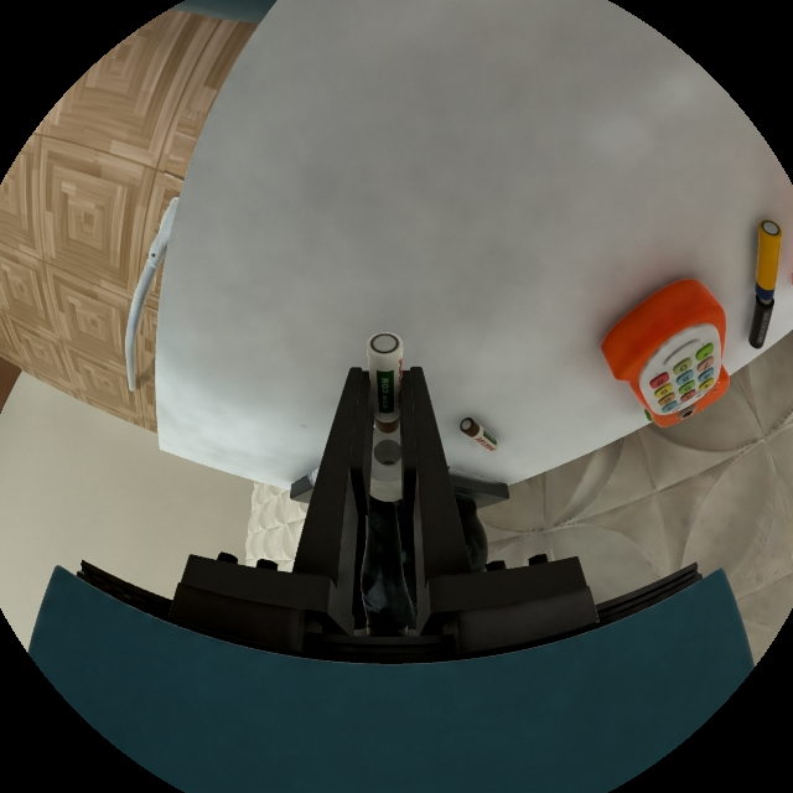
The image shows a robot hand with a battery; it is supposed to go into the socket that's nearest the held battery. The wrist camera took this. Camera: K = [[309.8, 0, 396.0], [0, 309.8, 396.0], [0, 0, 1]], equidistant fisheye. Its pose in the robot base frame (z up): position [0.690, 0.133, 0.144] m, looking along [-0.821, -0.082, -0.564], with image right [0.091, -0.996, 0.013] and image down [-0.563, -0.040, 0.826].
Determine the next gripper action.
It's lined up and straight, so guide it straight in.

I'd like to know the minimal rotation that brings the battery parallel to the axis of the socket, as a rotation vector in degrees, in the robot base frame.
[0, -1, 0]

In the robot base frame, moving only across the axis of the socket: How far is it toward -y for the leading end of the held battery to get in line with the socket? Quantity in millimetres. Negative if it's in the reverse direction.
0

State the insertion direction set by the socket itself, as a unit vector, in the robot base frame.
[-1.00, -0.08, 0.00]
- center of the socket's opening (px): (387, 452)
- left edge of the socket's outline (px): (373, 452)
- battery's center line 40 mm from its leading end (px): (385, 354)
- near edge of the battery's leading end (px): (387, 435)
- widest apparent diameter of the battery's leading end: 24 px
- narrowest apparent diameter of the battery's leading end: 21 px
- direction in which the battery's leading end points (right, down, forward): [-0.01, 0.58, 0.81]
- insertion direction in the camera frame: [-0.01, 0.56, 0.83]
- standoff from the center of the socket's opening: 26 mm
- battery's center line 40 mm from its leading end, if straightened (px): (385, 356)
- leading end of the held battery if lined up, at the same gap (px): (387, 424)
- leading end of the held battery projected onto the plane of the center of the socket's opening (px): (388, 452)
